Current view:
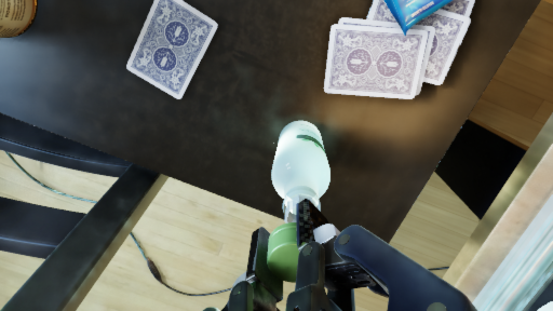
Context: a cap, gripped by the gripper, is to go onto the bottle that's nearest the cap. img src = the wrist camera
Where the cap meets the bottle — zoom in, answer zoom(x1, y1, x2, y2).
zoom(240, 150, 380, 290)
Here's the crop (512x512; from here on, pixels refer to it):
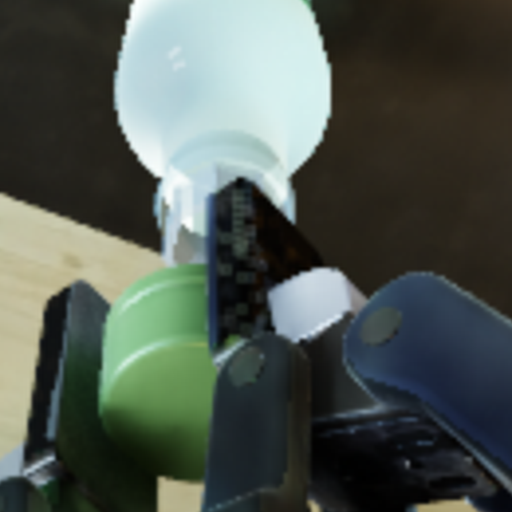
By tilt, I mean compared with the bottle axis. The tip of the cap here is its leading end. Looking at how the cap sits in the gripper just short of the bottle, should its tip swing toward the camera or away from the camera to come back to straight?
Its tip should swing 5.9° away from the camera.
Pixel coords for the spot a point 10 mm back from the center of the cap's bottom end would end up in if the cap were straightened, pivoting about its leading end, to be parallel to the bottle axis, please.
(196, 379)
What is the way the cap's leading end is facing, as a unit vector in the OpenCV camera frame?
[0.04, -0.45, 0.89]
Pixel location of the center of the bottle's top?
(226, 250)
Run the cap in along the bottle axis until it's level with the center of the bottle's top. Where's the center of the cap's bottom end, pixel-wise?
(199, 223)
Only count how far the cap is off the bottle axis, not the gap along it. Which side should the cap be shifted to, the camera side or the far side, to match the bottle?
The far side, 5.4 mm.
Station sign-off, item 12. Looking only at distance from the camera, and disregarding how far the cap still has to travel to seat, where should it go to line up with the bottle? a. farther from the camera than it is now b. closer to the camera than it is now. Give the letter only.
a
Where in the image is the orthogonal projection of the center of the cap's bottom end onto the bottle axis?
(229, 367)
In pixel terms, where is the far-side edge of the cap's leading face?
(197, 406)
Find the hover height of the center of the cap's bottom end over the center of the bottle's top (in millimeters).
33.3
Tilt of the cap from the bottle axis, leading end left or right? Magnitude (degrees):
0.7° left
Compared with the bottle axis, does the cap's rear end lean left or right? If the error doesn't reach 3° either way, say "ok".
ok
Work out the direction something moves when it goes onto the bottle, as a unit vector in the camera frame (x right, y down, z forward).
[0.06, -0.35, 0.93]
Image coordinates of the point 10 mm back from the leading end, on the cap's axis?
(197, 384)
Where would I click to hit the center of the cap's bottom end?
(197, 337)
